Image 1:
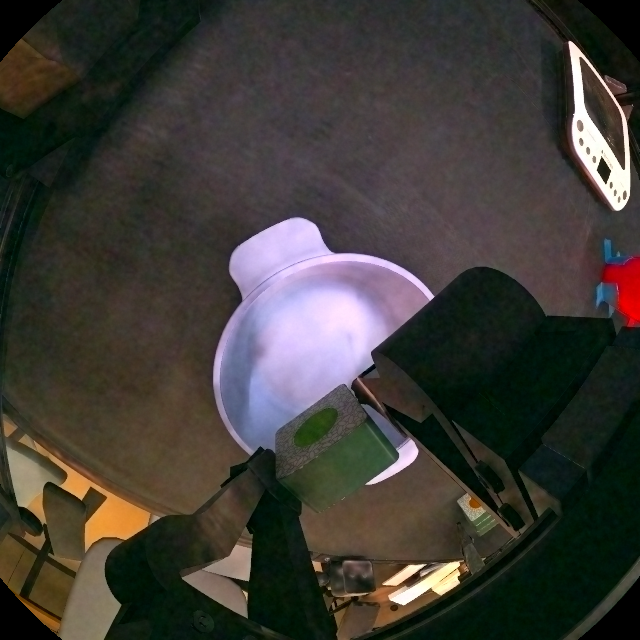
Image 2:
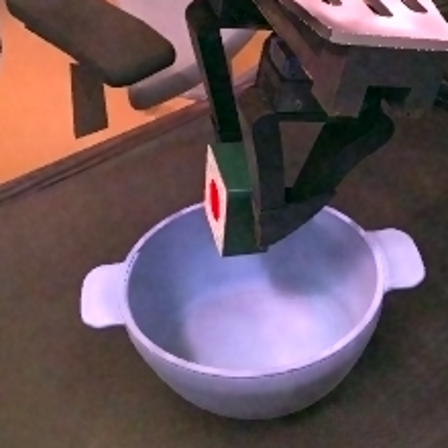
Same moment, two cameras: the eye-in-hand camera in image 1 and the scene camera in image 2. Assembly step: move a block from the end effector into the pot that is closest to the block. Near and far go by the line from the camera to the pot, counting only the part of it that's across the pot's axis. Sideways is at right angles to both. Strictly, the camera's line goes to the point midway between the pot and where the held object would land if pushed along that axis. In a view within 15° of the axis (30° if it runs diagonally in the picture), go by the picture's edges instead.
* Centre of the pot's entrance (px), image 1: (344, 386)
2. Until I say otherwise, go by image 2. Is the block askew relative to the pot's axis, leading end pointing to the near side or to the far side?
Far side
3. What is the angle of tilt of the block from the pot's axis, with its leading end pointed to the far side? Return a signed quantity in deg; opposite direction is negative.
3
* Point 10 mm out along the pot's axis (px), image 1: (350, 397)
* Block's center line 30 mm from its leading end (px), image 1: (336, 460)
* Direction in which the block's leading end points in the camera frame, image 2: [-0.10, 0.70, 0.70]
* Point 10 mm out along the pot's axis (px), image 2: (248, 256)
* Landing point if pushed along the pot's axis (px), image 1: (318, 409)
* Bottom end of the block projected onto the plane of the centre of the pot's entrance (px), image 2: (237, 251)
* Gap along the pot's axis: 12.5 mm
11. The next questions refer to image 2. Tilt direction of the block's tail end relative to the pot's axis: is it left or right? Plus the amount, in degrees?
Right, 9°
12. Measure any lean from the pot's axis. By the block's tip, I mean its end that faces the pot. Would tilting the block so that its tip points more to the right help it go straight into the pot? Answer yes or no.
yes
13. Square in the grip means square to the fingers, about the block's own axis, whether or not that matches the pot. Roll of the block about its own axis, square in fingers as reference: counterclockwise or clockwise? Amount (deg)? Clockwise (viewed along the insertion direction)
Clockwise, 3°
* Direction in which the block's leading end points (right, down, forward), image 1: [-0.14, -0.09, 0.99]
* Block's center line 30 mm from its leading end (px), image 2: (240, 178)
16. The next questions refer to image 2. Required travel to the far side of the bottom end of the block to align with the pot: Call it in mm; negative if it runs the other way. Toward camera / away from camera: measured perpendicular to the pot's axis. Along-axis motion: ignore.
-16.0
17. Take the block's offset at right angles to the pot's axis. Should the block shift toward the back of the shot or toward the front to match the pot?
Toward the front
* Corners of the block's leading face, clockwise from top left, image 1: (275, 430), (342, 382), (368, 416), (305, 461)
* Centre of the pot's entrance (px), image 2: (250, 273)
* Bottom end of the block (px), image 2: (235, 230)
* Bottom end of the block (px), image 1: (323, 424)
